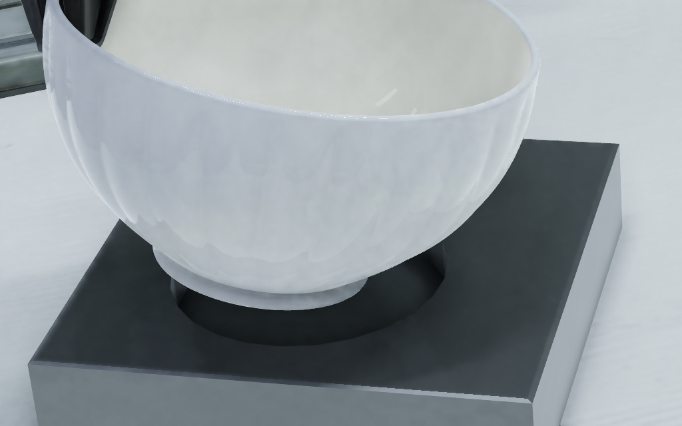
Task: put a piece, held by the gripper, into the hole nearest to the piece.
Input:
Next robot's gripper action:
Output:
Swing the piece's back end 13° left and 5° towards the camera, pivoting on its bottom. Shift the piece 11.8 mm right and 10.5 mm away from the camera. Then push it straight in.

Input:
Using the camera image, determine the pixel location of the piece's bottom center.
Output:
x=260, y=259

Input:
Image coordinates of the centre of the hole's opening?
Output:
x=308, y=269

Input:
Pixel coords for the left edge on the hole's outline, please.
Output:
x=170, y=284

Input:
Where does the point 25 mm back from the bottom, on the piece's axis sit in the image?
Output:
x=273, y=170

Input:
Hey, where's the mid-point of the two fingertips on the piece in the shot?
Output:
x=56, y=53

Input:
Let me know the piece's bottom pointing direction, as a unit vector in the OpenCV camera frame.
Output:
[-0.14, 0.90, 0.42]

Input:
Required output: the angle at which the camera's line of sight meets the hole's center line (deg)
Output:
58

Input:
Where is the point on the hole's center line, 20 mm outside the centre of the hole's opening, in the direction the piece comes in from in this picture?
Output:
x=301, y=202

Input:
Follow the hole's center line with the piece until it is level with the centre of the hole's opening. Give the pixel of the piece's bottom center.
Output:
x=265, y=295

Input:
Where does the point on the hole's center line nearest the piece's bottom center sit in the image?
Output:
x=304, y=233
